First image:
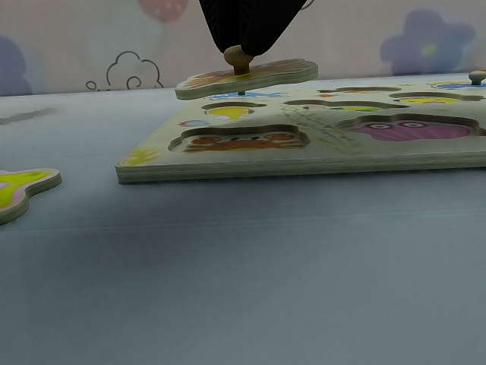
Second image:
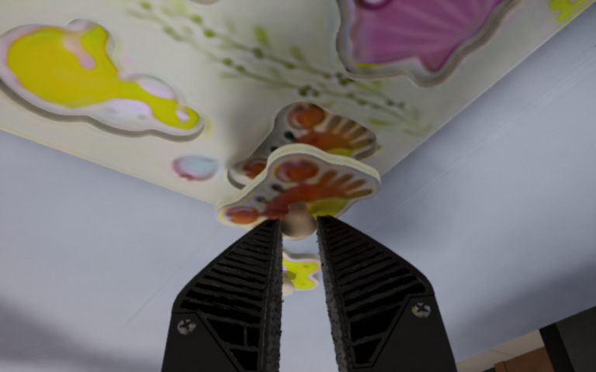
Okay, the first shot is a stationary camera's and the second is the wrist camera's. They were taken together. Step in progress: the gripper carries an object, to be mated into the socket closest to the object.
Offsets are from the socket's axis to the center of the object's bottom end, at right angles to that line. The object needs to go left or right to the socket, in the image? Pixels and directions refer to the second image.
Right
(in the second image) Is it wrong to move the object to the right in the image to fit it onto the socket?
No
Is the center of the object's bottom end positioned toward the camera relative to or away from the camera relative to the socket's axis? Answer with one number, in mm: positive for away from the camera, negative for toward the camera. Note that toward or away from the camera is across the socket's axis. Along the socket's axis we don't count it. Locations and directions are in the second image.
-7.3
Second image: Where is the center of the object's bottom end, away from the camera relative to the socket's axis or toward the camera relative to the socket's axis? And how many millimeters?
Toward, 7.3 mm
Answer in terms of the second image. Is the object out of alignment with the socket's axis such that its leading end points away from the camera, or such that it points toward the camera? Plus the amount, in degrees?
Toward, 8 degrees
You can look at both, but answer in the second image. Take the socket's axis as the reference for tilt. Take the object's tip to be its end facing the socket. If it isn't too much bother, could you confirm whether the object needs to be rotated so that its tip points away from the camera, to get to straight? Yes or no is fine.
Yes
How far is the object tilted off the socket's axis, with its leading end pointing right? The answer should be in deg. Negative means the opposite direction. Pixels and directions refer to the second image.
0
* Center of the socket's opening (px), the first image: (239, 136)
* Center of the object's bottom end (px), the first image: (245, 81)
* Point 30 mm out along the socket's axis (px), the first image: (235, 65)
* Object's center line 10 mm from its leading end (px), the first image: (242, 57)
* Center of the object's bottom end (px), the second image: (293, 194)
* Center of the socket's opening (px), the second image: (299, 161)
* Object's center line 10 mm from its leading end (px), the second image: (294, 218)
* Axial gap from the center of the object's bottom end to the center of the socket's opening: 23.0 mm
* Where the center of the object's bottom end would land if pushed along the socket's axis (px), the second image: (291, 150)
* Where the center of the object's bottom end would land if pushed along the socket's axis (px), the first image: (248, 132)
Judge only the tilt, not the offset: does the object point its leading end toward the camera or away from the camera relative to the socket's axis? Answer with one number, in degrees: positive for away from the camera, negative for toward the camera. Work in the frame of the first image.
+5
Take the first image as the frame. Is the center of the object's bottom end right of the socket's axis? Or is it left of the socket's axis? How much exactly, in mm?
Right, 4.2 mm
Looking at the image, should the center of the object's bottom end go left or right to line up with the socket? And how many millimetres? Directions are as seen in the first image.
Left, 4.2 mm
